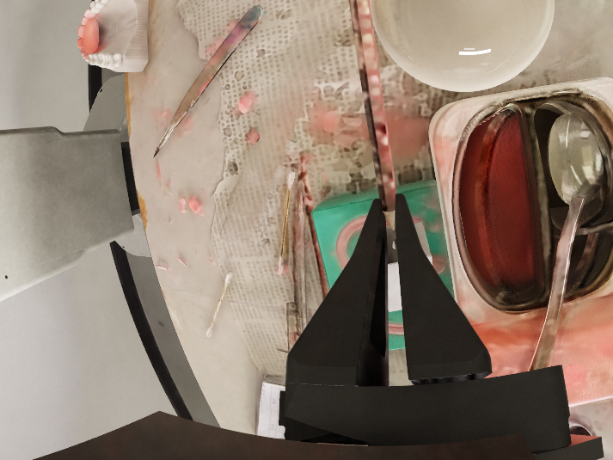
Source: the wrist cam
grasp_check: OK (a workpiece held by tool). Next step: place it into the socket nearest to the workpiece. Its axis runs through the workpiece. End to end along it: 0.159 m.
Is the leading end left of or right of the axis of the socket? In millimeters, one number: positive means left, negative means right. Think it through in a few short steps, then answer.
Leading end at (394, 232), socket at (402, 243)
Gap along the axis ≈ 8.3 mm
Pushed straight in, it lands at (396, 244)
Its miss has a component of 5.3 px left
Scale that way ≈ 2.3 px/mm
Offset = 5.3 / 2.3 = 2.3 mm
Final answer: 2.3

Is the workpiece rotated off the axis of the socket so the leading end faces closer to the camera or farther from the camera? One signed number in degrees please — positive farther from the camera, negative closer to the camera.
-16
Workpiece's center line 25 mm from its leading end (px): (385, 177)
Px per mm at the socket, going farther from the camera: 1.7
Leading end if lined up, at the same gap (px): (399, 231)
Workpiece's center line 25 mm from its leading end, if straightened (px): (384, 187)
